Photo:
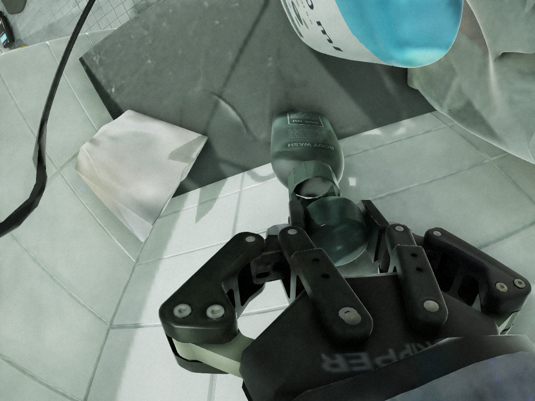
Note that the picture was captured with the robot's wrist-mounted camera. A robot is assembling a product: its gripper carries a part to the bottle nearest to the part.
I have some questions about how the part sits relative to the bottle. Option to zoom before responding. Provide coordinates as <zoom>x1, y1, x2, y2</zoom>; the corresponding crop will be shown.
<zoom>270, 160, 390, 280</zoom>
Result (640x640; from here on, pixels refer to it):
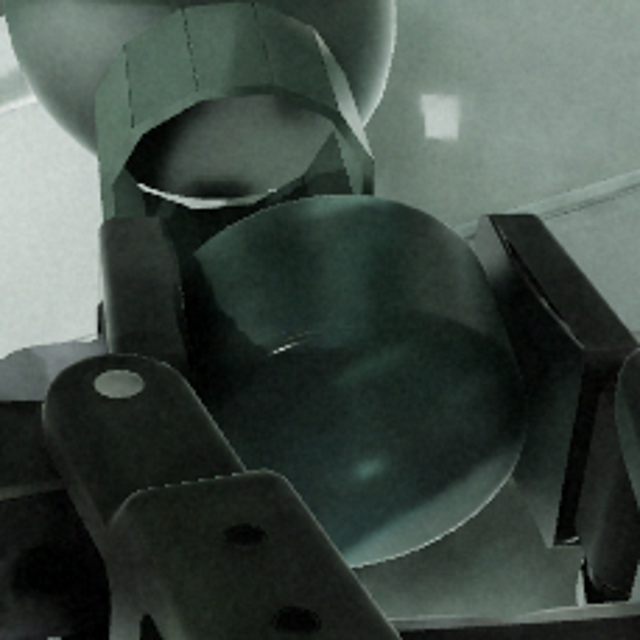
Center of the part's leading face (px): (322, 316)
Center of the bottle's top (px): (238, 202)
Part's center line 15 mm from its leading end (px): (345, 405)
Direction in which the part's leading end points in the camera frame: [0.02, -0.57, 0.82]
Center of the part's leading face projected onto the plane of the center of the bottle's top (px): (303, 239)
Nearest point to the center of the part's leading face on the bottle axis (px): (254, 279)
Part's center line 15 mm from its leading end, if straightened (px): (344, 408)
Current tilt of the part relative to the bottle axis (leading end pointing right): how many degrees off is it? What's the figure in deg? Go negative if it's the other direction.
0
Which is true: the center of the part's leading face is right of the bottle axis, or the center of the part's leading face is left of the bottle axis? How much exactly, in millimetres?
6.6 mm right
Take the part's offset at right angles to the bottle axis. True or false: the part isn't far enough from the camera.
False
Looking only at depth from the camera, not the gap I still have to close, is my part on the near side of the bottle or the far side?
It's on the far side.
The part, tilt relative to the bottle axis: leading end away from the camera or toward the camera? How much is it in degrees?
1° away
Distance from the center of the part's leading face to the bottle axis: 10.0 mm
